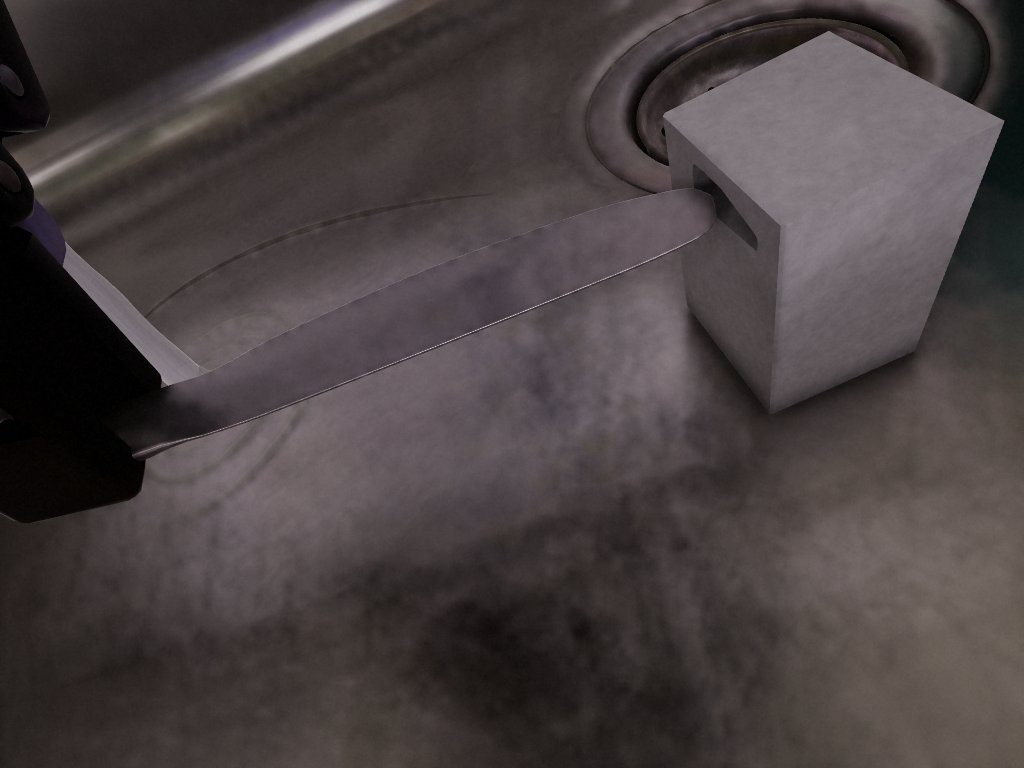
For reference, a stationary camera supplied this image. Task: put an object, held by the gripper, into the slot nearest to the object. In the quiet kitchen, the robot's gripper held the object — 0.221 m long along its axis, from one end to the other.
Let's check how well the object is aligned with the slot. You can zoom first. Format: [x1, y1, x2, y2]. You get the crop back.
[480, 90, 840, 450]
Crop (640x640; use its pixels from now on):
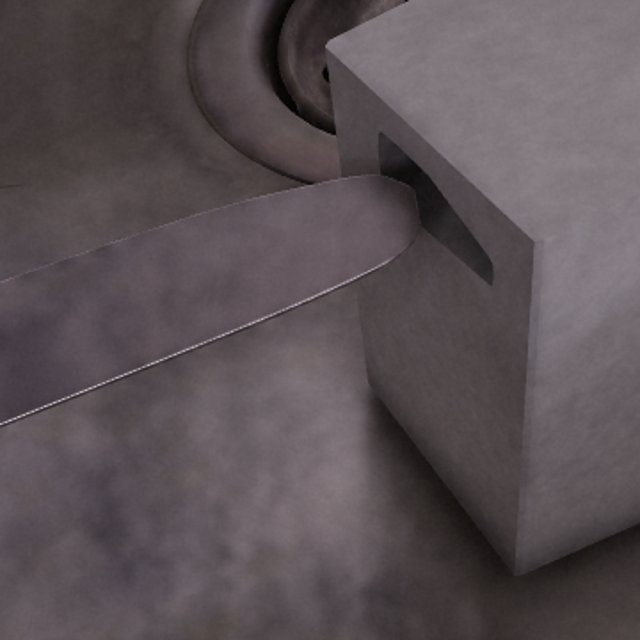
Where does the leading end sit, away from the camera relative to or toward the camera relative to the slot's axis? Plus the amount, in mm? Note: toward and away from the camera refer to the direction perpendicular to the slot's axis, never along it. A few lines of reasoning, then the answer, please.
Leading end at (417, 195), slot at (432, 209)
Gap along the axis ≈ 0.4 mm
Pushed straight in, it lands at (421, 193)
Its miss has a component of 3.7 px away from the camera
Scale that way ≈ 4.29 px/mm
Offset = 3.7 / 4.29 = 0.9 mm
Final answer: Away, 0.9 mm
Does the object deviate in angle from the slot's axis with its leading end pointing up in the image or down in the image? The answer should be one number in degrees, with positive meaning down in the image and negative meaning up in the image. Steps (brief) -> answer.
Leading end at (417, 195)
30 mm back along its center line: (108, 318)
If it were straight, that would be at (117, 340)
The difference has a component of 24.6 px up in the image
At about 10.81 px/mm, that's 24.6 / 10.81 = 2.3 mm
Its tail end leans asin(2.3 / 30) = 4° that way, so its leading end points down in the image
Final answer: 4
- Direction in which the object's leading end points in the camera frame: [0.93, -0.35, -0.10]
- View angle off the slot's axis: 69°
